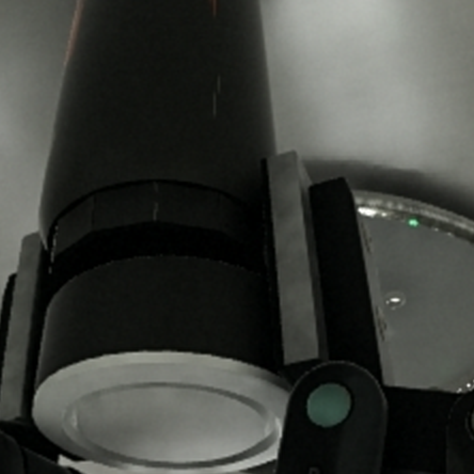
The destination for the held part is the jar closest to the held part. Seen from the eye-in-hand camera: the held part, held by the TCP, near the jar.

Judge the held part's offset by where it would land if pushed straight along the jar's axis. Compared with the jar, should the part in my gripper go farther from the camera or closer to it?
It should go closer to the camera.

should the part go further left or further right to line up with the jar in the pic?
further left

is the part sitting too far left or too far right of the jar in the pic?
too far right

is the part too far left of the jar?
no

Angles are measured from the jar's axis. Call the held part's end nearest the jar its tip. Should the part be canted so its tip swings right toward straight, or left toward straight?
Left

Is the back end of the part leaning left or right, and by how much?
Left, 2°

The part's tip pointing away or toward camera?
away

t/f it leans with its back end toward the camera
true

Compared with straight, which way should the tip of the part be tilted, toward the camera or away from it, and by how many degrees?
Toward the camera, 4°
